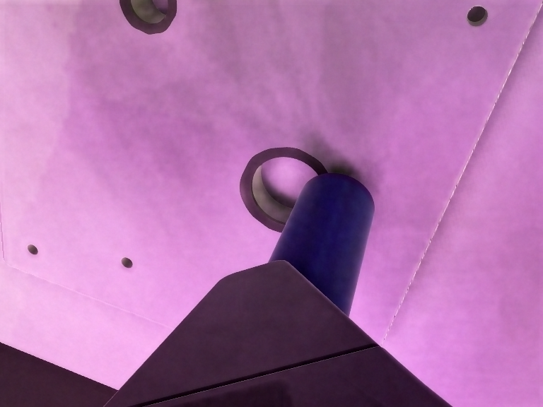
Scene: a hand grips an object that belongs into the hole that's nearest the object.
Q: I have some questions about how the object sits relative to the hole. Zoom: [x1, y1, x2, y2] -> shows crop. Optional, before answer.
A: [240, 70, 510, 340]
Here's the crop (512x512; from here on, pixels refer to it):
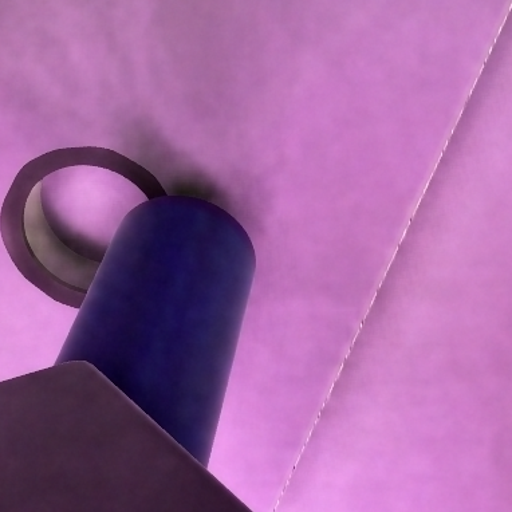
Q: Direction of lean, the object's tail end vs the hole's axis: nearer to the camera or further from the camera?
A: further
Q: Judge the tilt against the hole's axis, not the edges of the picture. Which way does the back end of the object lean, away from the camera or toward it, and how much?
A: Away from the camera, 6 degrees.
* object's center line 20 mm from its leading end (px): [143, 370]
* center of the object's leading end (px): [184, 255]
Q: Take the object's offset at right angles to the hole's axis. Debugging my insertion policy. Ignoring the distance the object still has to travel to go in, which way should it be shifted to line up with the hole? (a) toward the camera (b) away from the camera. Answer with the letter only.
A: b
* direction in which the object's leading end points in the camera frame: [0.29, -0.55, 0.78]
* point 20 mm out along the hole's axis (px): [41, 320]
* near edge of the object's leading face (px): [211, 200]
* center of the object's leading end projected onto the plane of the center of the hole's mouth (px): [190, 238]
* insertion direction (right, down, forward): [0.27, -0.46, 0.84]
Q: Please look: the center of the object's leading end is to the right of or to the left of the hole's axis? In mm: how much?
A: right, 11 mm
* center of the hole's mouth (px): [90, 232]
